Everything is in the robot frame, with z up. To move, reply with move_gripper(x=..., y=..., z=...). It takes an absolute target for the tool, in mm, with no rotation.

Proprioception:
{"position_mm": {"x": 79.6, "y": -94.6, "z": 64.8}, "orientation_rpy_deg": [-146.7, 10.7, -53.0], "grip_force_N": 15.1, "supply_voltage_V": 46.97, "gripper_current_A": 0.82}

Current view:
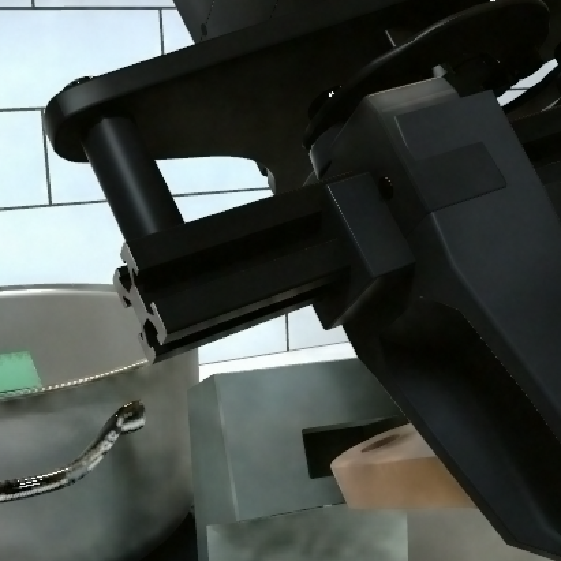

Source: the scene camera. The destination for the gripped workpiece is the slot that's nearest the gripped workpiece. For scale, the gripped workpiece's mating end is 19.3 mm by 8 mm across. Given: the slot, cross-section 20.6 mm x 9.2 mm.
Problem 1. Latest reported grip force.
15.1 N
